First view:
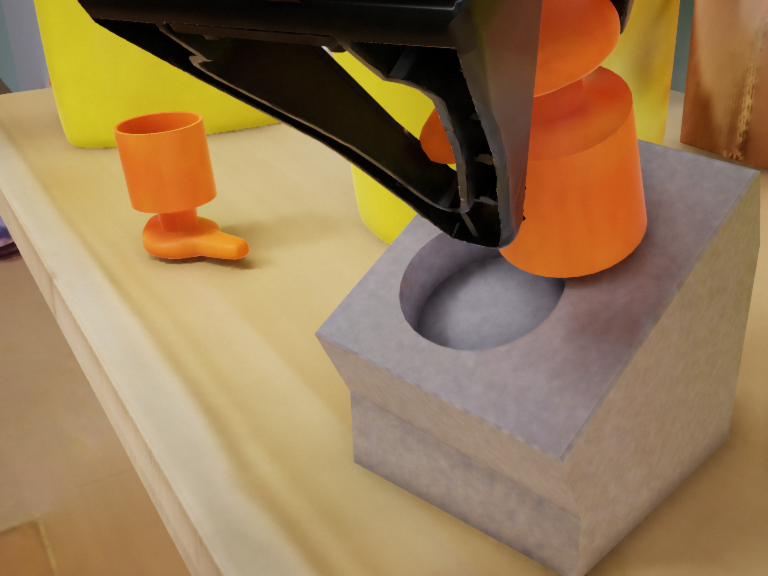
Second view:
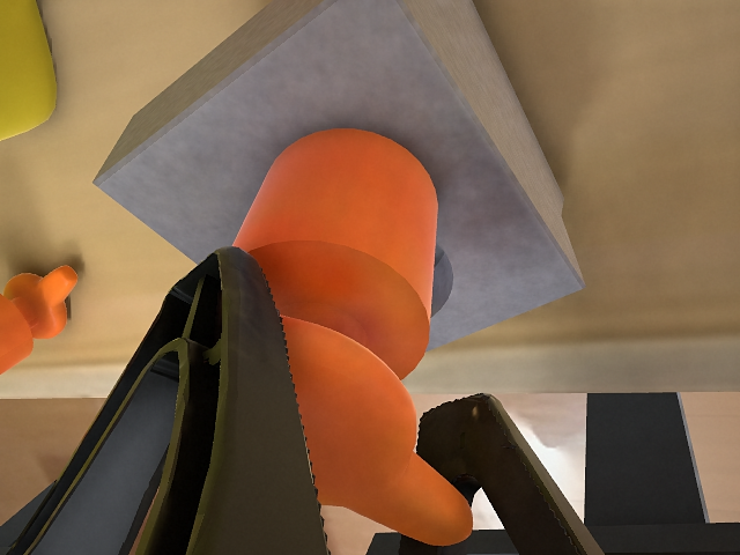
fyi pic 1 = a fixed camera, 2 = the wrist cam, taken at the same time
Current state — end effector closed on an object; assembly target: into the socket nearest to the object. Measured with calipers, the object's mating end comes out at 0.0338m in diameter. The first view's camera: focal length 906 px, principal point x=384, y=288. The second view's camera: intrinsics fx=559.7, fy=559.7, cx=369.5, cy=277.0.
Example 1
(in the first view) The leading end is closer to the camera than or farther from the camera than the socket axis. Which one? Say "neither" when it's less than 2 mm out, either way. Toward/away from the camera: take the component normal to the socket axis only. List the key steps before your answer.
The first view: leading end at x=568, y=223, socket at x=480, y=280
The second view: leading end at x=349, y=210, socket at x=367, y=284
Let g be the gap along the axis, d the offset away from the first view's camera, and s the offset to the right in the first view
s ≈ 21.8 mm
In the first view it looks 5.3 mm out along the axis: 0.66 g + 0.75 d - 0.06 s = 5.3
In the second view it looks -3.8 mm across the axis (right is positive): -0.99 d + 0.14 s = -3.8
Solving: g = 2.1 mm, d = 6.9 mm
=> farther
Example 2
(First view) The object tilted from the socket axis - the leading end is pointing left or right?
left
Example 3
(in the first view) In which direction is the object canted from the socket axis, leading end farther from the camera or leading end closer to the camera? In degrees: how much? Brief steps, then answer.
Leading end at x=568, y=223
50 mm back along its center line: x=543, y=20
If it were straight, that would be at x=526, y=38
The difference has a component of 12.8 px farther from the camera
At about 3.28 px/mm, that's 12.8 / 3.28 = 3.9 mm
Its tail end leans asin(3.9 / 50) = 4° that way, so its leading end points closer to the camera
=> closer, 4°
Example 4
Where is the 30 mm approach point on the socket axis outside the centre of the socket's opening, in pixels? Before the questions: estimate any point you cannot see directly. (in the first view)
x=446, y=185
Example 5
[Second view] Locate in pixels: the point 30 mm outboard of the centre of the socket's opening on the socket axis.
x=364, y=402
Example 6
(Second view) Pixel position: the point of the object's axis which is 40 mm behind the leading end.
x=317, y=375
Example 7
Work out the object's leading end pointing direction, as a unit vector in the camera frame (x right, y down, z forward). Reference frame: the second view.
[0.08, -0.64, 0.76]
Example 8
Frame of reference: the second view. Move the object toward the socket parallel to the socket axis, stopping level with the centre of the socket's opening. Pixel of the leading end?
x=350, y=202
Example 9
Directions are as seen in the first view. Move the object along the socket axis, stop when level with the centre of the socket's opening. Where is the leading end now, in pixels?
x=570, y=231
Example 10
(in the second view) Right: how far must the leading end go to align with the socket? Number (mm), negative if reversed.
4.3
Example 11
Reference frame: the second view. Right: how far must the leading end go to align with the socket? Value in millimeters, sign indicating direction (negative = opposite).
4.3
